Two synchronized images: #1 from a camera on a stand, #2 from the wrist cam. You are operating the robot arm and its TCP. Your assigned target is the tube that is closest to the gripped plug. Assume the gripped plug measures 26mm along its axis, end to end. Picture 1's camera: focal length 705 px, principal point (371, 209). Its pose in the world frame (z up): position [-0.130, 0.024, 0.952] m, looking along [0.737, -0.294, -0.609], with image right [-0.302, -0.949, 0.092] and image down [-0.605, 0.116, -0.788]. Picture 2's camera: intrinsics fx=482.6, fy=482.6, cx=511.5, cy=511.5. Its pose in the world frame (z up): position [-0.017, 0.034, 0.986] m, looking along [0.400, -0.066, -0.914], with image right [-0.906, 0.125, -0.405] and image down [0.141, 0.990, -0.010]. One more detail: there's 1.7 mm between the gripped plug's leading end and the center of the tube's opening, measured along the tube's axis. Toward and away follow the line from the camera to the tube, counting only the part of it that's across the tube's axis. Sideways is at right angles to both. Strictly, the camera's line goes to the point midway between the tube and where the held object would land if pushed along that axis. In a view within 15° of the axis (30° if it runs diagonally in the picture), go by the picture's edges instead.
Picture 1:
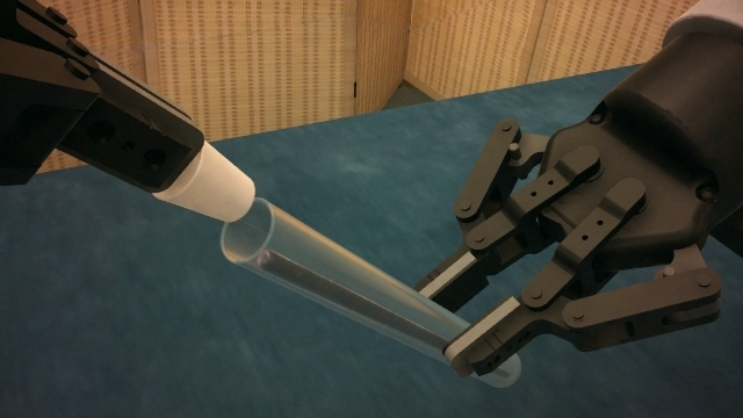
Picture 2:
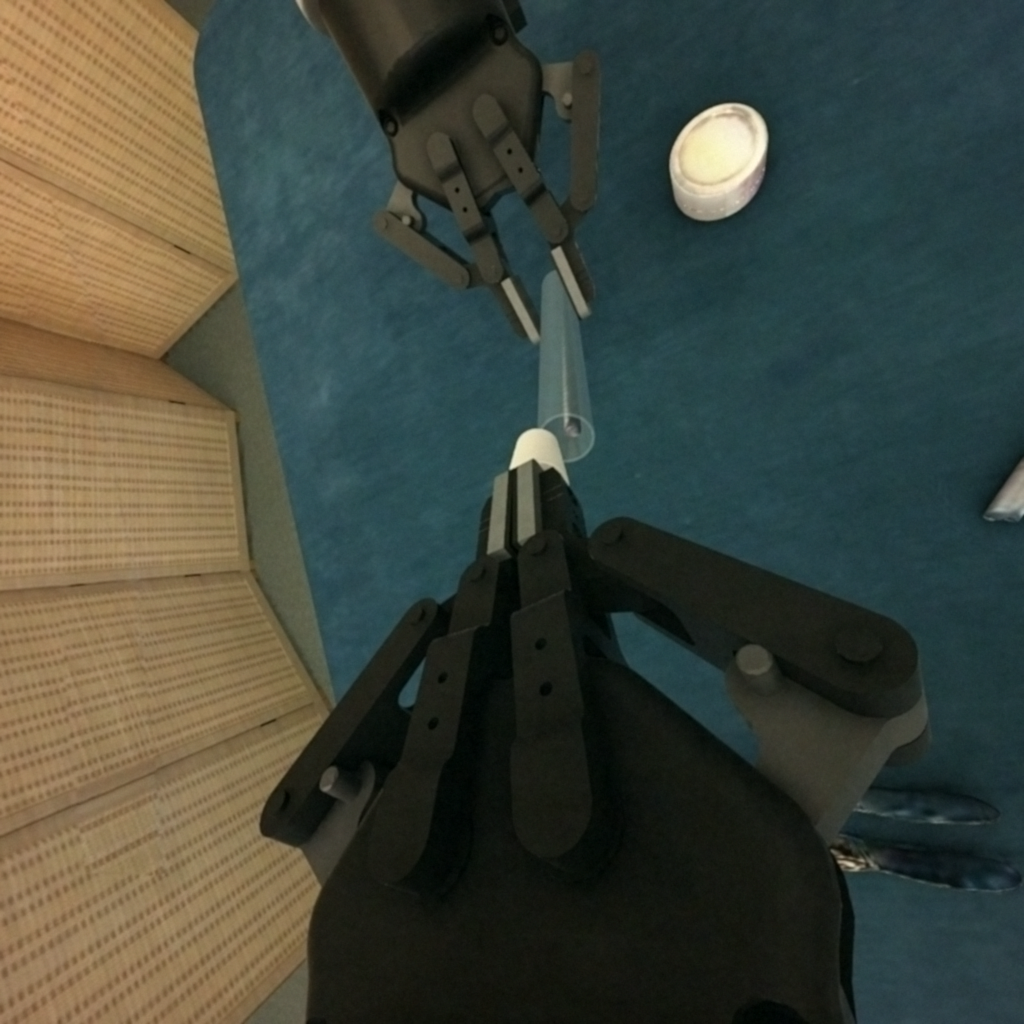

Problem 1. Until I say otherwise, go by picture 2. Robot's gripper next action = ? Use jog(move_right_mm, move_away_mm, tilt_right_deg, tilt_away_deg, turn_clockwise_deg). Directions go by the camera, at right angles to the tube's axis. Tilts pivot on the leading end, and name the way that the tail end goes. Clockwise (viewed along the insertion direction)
jog(10.5, -1.4, -1, 0, 0)
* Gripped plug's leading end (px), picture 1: (237, 199)
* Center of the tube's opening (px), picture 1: (246, 229)
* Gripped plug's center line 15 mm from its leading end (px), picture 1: (202, 180)
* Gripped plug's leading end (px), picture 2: (537, 445)
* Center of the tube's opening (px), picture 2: (565, 439)
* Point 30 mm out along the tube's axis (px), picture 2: (568, 488)
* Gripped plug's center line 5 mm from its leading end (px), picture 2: (537, 453)
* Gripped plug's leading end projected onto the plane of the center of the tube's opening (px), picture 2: (537, 443)
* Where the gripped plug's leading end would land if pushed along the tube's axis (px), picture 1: (240, 202)
